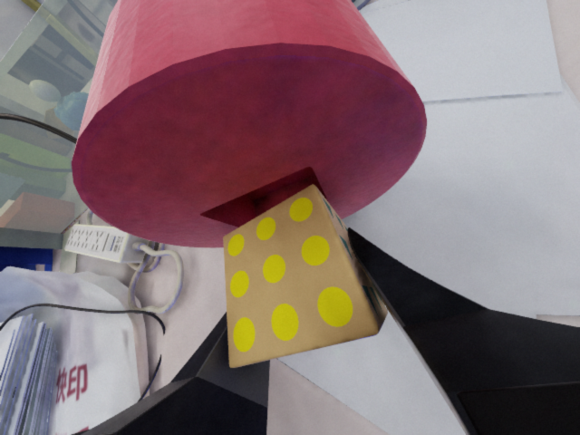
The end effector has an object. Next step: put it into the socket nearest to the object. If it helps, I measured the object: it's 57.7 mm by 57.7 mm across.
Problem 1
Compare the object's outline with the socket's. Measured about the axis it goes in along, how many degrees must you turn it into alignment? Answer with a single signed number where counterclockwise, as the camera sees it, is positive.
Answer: -7 degrees
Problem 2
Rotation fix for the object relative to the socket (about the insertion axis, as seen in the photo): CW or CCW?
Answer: CW
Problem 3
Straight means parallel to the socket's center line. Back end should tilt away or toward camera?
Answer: away
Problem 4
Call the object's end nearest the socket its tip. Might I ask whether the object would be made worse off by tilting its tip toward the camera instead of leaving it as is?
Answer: No
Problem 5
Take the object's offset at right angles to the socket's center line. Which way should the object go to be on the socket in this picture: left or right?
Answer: left
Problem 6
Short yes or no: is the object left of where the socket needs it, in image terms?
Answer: No
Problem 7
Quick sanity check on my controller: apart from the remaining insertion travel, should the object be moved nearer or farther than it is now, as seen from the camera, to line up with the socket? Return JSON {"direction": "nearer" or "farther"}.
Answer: {"direction": "nearer"}
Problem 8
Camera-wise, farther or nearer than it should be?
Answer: Farther
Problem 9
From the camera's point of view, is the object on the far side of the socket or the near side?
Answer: The far side
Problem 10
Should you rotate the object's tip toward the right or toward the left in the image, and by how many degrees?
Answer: Toward the right, 2°
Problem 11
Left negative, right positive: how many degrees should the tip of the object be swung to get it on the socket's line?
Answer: 2°
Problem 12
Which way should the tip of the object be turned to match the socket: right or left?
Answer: Right
